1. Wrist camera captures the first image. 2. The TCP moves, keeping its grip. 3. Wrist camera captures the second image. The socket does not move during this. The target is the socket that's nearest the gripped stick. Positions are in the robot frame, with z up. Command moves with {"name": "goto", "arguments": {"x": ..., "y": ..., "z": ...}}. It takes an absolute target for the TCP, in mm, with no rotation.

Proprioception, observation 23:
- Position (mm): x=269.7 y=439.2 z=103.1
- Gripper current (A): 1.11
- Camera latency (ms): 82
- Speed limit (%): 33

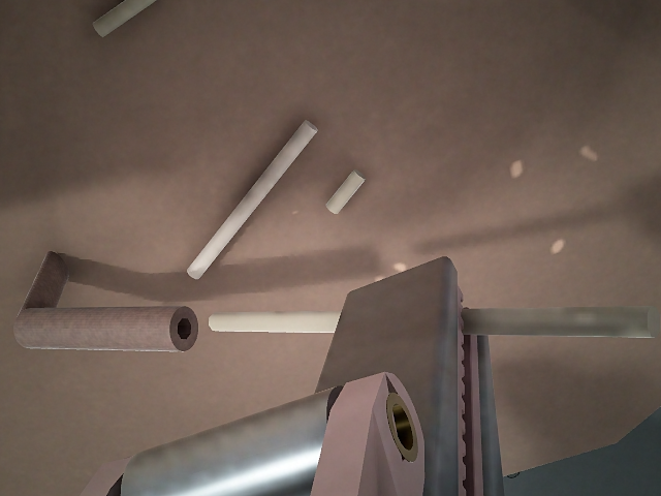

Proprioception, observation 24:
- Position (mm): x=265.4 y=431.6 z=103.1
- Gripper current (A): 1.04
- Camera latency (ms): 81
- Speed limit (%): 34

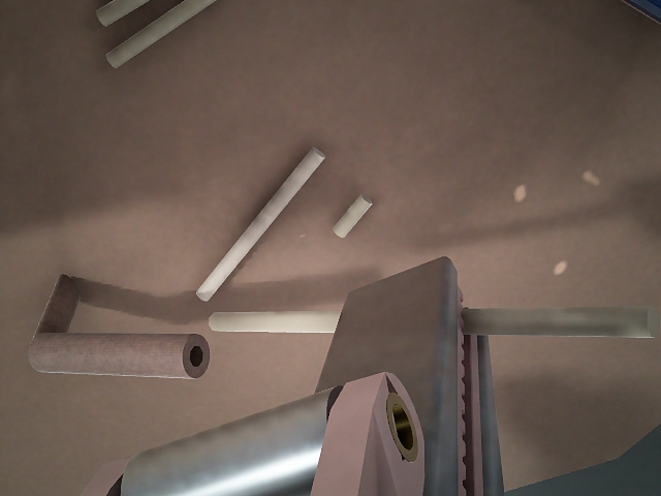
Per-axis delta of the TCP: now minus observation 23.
x=-4.3 y=-7.6 z=0.0
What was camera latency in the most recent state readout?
81 ms
